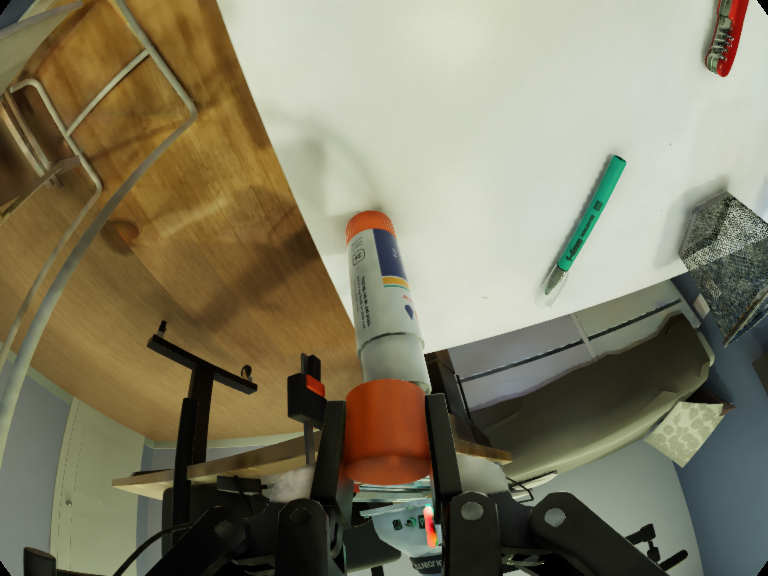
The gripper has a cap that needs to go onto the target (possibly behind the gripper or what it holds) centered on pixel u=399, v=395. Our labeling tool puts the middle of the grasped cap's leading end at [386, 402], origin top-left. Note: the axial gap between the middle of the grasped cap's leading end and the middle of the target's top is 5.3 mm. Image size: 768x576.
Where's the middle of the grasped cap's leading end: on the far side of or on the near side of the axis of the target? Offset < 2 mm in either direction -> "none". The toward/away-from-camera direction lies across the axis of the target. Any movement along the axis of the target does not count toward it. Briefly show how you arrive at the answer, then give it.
Leading end at [386, 402], target at [399, 395]
Gap along the axis ≈ 5.3 mm
Pushed straight on, it lands at [384, 388]
Its miss has a component of 9.4 px to the near side
Scale that way ≈ 1.1 px/mm
Offset = 9.4 / 1.1 = 8.5 mm
Final answer: Near side

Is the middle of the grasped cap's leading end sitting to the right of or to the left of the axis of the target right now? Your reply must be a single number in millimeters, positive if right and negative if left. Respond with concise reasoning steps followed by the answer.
Leading end at [386, 402], target at [399, 395]
Gap along the axis ≈ 5.3 mm
Pushed straight on, it lands at [384, 388]
Its miss has a component of 14.1 px left
Scale that way ≈ 2.84 px/mm
Offset = 14.1 / 2.84 = 5.0 mm
Final answer: -5.0

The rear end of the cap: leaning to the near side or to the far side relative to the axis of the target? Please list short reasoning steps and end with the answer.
If it were straight, the cap would be seen about 68° from end-on
It's seen about 57° from end-on
Its rear end leans 68 - 57 = 11° to the near side, so its leading end points to the far side
Final answer: Near side

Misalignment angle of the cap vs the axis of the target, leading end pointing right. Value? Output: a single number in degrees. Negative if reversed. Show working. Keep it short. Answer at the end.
Leading end at [386, 402]
20 mm back along its center line: [388, 456]
If it were straight, that would be at [395, 460]
The difference has a component of 6.1 px left
At about 3.3 px/mm, that's 6.1 / 3.3 = 1.8 mm
Its rear end leans asin(1.8 / 20) = 5° that way, so its leading end points right
Final answer: 5
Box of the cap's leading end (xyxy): [345, 378, 427, 422]
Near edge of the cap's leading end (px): [382, 378]
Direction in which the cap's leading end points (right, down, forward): [-0.03, -0.59, 0.80]
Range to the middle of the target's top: 12.0 cm
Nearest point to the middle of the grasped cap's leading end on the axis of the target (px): [402, 408]
